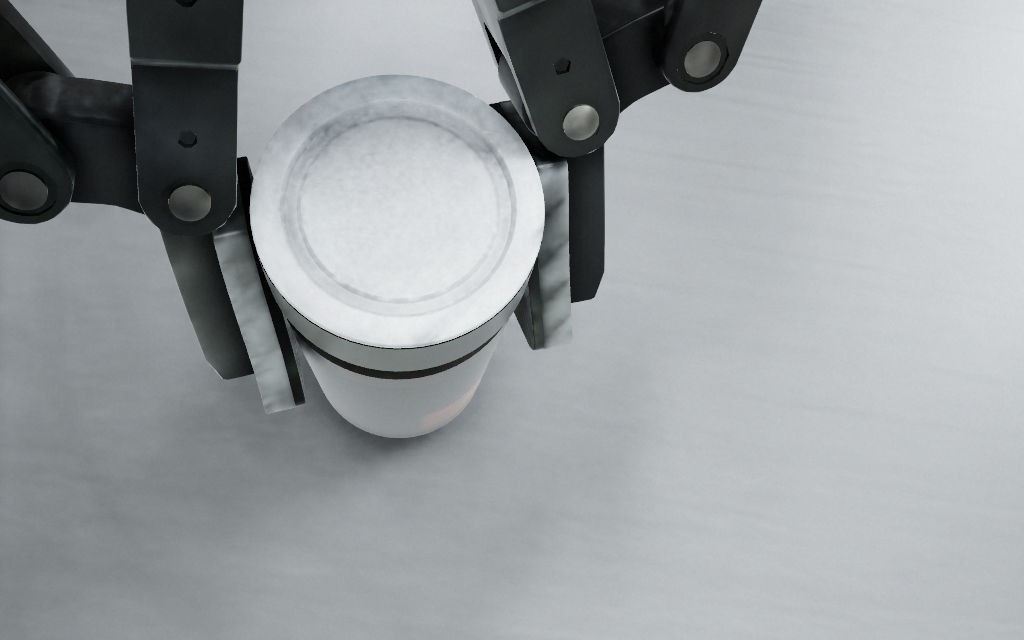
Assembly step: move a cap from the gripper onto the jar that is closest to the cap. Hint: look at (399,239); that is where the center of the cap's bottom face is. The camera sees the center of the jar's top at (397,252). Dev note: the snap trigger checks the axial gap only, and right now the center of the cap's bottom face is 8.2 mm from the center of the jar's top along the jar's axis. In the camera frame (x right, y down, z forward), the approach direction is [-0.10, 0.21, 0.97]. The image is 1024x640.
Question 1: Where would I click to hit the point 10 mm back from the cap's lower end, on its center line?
(399,212)
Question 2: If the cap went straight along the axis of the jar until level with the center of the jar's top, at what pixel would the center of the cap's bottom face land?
(399,254)
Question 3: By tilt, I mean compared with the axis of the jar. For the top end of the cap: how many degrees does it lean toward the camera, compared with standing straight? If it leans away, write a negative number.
-5°
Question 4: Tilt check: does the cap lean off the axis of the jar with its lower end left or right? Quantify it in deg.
1° left
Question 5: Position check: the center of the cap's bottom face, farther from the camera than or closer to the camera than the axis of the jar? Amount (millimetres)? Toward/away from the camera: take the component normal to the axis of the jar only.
0.4 mm closer
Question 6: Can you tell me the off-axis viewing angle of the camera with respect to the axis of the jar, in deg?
16
